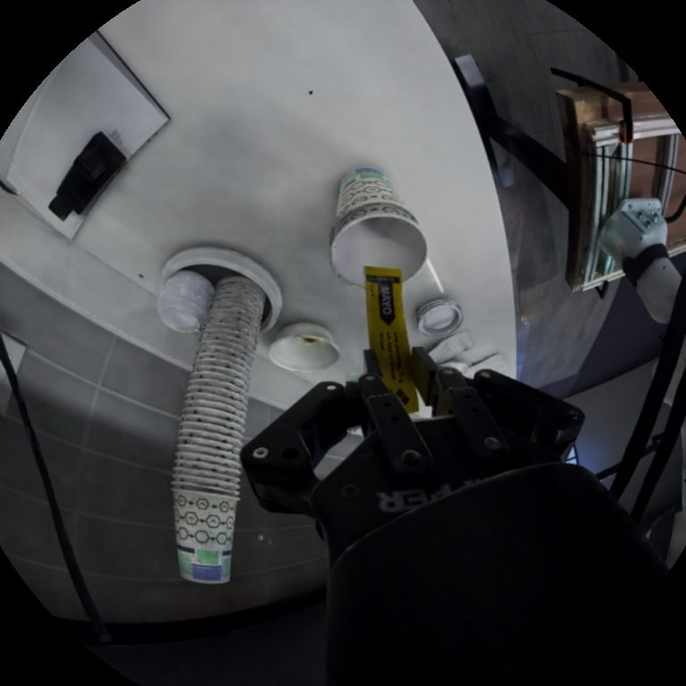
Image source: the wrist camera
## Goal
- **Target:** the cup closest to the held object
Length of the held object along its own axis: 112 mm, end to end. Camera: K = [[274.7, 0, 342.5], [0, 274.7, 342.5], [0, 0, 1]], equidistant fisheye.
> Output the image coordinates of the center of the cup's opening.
(379, 256)
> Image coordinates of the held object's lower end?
(382, 267)
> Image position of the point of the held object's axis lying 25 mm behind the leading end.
(385, 294)
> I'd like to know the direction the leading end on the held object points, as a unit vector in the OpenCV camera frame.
[-0.03, -0.92, 0.39]
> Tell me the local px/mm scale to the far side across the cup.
0.8
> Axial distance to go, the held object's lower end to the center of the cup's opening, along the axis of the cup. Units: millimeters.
31.7 mm
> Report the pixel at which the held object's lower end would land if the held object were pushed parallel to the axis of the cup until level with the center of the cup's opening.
(377, 242)
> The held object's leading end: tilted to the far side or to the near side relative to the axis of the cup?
Near side
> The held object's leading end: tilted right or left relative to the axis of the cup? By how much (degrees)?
2.5° right
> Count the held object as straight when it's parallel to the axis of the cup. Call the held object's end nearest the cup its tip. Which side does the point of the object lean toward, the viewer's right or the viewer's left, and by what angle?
The viewer's right, 2.5°
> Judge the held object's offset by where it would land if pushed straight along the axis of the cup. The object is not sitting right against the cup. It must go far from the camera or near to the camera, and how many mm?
Far from the camera, by 16.8 mm.
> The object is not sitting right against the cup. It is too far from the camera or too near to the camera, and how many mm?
Too near to the camera, by 16.8 mm.
